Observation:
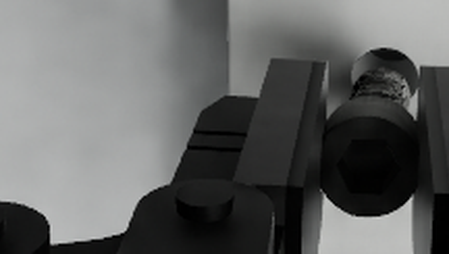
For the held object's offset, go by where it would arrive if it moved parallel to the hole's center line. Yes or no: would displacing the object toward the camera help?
Yes
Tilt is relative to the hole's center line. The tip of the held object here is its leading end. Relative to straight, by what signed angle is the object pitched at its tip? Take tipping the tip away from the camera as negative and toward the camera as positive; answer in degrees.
-12°
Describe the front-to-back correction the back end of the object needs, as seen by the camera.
Leaning away from the camera
